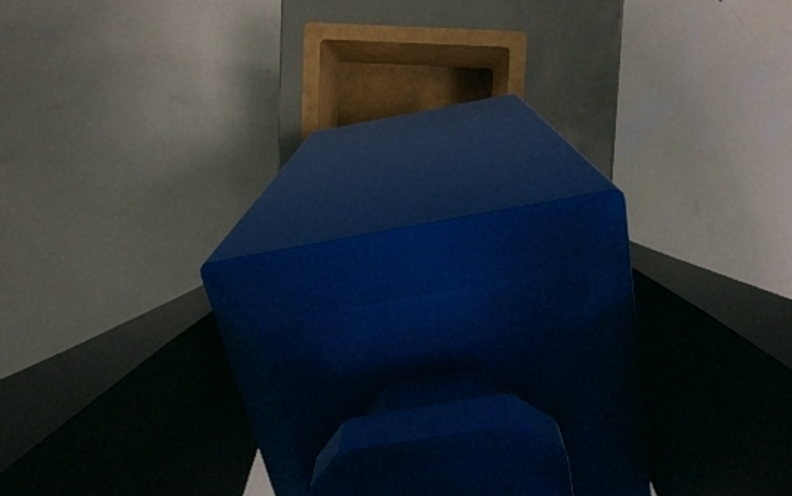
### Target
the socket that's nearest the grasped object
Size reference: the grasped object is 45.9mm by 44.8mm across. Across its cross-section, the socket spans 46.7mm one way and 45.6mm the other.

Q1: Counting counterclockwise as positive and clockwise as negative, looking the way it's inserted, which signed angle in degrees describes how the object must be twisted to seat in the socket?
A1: -13°

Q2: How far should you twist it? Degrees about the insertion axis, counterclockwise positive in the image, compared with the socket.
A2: -13

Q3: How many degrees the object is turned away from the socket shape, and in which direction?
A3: 13° counterclockwise

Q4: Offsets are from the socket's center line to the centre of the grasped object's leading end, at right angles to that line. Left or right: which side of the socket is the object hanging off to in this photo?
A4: right

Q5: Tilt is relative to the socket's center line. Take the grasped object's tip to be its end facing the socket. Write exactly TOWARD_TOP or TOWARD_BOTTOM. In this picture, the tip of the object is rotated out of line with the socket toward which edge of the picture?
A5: TOWARD_TOP

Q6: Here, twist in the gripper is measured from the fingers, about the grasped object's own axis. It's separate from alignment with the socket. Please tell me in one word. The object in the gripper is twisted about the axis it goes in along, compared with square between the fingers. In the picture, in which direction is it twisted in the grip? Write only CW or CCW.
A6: CCW

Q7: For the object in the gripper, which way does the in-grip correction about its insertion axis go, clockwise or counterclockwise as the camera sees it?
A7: clockwise

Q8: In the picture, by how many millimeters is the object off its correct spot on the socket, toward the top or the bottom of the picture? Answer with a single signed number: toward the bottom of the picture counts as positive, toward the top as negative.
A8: +17.1 mm

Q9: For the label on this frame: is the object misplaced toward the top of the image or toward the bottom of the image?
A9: Bottom

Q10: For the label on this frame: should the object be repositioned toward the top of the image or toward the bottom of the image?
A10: Top
